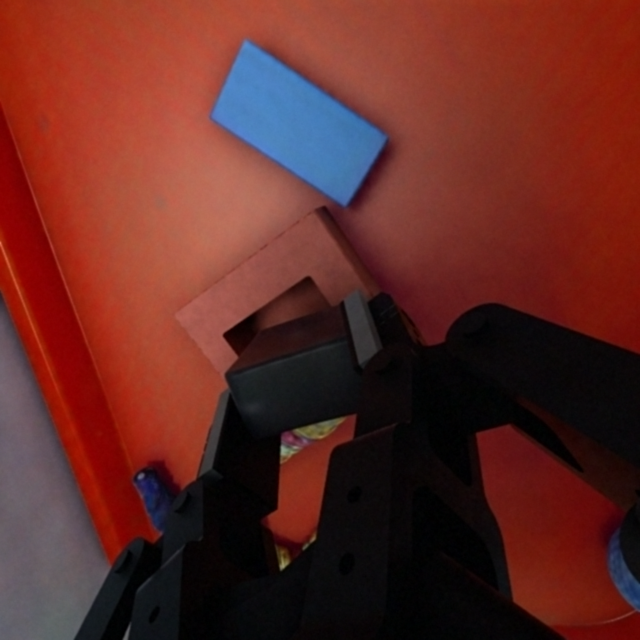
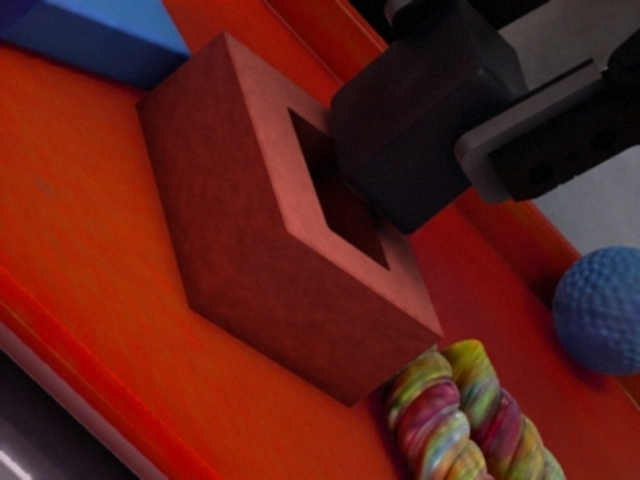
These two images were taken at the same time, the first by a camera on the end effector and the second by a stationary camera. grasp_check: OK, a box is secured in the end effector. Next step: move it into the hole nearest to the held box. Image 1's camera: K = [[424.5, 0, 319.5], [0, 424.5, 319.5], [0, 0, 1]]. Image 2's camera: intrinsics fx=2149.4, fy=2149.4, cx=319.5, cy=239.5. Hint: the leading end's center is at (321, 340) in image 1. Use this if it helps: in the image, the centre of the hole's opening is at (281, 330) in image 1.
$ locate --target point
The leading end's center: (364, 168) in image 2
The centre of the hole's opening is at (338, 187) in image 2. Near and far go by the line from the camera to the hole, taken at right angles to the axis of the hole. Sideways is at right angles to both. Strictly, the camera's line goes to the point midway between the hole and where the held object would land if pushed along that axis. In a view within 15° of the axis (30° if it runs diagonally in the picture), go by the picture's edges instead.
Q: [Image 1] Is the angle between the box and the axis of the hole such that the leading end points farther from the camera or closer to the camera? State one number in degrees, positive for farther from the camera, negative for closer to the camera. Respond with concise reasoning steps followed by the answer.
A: If it were straight, the box would be seen about 22° from end-on
It's seen about 20° from end-on
Its rear end leans 22 - 20 = 2° closer to the camera, so its leading end points farther from the camera
Final answer: +2
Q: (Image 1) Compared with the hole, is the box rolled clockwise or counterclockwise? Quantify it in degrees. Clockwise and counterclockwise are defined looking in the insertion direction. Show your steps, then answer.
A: Across its leading end, its midline runs from (272, 356) to (373, 324)
Matched to the hole, that would run from (278, 367) to (366, 312)
So it's rolled about 15° clockwise
Final answer: Clockwise, 15°
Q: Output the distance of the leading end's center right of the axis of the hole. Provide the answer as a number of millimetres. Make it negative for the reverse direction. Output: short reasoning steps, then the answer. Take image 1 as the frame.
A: Leading end at (321, 340), hole at (281, 330)
Gap along the axis ≈ 3.1 mm
Pushed straight in, it lands at (322, 338)
Its miss has a component of 39.1 px right
Scale that way ≈ 2.63 px/mm
Offset = 39.1 / 2.63 = 14.9 mm
Final answer: +14.9
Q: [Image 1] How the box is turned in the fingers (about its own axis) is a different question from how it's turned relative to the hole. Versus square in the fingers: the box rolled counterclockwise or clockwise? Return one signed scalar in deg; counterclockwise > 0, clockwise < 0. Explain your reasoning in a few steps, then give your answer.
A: Across its leading end, its midline runs from (272, 356) to (373, 324)
Square in the fingers, that would run from (281, 370) to (364, 309)
So it's rolled about 19° clockwise
Final answer: -19
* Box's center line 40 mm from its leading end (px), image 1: (303, 385)
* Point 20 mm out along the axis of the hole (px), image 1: (268, 349)
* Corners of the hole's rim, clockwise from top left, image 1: (221, 334), (309, 274), (346, 326), (257, 382)
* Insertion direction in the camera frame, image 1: [0.14, -0.30, 0.94]
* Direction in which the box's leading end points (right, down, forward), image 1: [0.13, -0.27, 0.95]
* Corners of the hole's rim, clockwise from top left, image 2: (285, 105), (348, 151), (392, 273), (328, 228)
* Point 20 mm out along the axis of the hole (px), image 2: (402, 137)
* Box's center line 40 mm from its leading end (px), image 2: (489, 63)
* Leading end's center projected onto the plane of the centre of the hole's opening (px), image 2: (355, 176)
